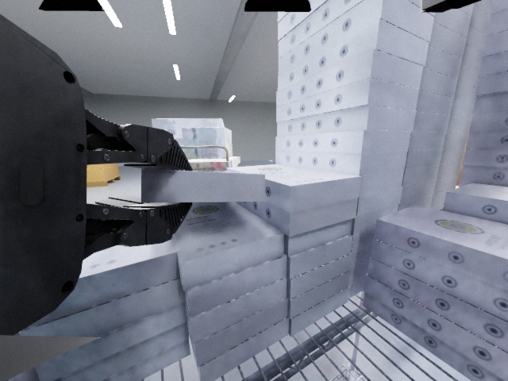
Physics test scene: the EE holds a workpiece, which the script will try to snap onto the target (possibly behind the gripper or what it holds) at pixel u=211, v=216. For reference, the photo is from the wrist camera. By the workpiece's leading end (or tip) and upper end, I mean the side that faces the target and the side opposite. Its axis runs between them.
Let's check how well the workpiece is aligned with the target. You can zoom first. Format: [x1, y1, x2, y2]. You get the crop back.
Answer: [100, 131, 350, 381]
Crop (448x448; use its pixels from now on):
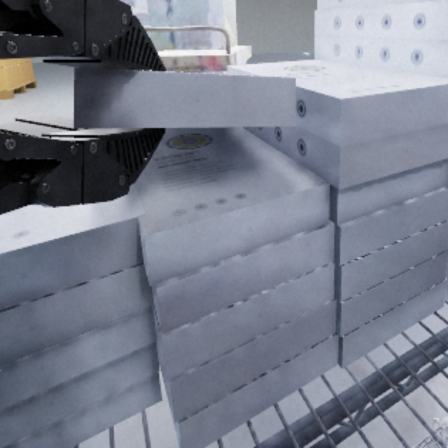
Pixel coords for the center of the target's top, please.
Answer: (200, 152)
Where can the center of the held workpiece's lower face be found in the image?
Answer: (179, 119)
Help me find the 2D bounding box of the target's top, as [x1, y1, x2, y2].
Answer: [114, 116, 330, 236]
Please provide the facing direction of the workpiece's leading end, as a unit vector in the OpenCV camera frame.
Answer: [-0.01, 1.00, 0.01]
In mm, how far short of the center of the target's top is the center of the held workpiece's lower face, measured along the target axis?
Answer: 28 mm
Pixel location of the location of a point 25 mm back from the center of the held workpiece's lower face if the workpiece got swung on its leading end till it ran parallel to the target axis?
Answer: (176, 88)
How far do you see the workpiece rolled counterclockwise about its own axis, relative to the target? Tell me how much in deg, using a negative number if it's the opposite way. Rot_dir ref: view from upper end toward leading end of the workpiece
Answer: -7
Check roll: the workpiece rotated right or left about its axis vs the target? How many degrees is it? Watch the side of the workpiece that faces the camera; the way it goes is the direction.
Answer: left, 7°
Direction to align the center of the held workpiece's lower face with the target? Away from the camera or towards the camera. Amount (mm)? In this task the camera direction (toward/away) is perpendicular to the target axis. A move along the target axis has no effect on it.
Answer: Can't tell exactly from this view: somewhere between 15 mm towards and 1 mm towards. A closer look or another angle would help.
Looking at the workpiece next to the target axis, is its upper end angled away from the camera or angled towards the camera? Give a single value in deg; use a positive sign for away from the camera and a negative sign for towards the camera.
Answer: 12
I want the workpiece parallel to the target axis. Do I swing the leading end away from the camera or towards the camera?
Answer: away
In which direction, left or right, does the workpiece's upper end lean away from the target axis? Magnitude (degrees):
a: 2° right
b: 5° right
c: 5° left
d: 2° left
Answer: b
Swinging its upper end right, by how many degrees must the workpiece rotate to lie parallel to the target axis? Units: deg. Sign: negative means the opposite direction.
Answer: -5
